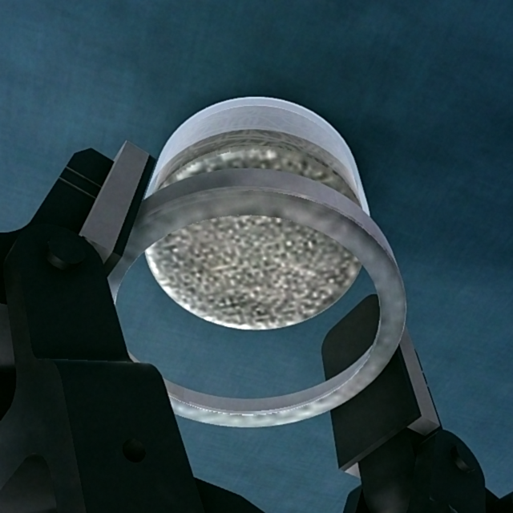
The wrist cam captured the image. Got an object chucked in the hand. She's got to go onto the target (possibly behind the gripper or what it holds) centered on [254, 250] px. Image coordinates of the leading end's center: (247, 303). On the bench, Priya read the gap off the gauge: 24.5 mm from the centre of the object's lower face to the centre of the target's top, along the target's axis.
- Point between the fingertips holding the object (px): (249, 261)
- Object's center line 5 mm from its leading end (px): (247, 319)
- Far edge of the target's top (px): (251, 332)
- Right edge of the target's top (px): (367, 255)
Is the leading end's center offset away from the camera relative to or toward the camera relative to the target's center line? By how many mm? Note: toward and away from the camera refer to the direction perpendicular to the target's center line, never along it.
Toward, 3.9 mm
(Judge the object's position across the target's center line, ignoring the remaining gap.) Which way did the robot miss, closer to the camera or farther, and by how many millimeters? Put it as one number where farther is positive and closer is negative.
-3.9 mm
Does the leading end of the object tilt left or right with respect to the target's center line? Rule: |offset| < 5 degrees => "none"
none
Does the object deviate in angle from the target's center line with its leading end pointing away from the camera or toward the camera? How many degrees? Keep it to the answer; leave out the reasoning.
0 degrees
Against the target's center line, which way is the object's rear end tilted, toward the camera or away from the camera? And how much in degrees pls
0 degrees
